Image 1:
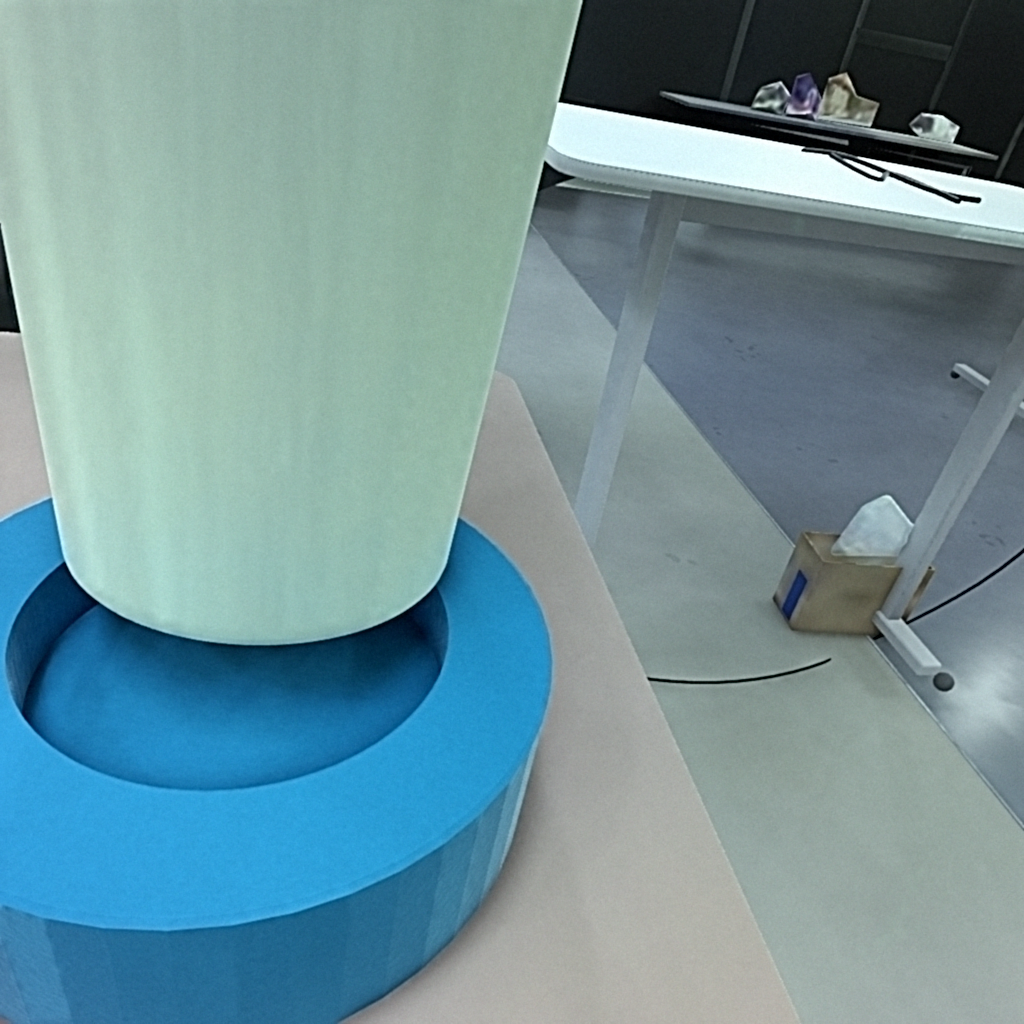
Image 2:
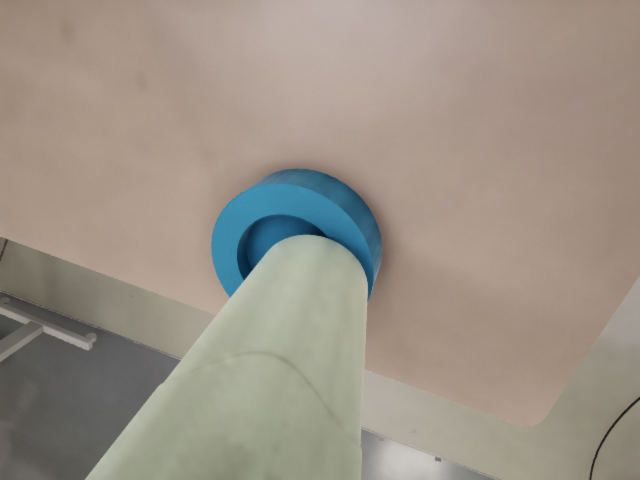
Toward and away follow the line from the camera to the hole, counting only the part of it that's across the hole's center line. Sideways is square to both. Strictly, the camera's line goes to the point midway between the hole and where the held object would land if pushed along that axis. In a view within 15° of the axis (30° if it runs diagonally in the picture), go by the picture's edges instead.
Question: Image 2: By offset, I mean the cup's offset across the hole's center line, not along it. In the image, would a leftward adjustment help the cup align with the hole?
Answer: Yes
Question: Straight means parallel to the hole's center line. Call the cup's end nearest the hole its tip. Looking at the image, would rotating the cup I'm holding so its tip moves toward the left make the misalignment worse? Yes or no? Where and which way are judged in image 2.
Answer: Yes
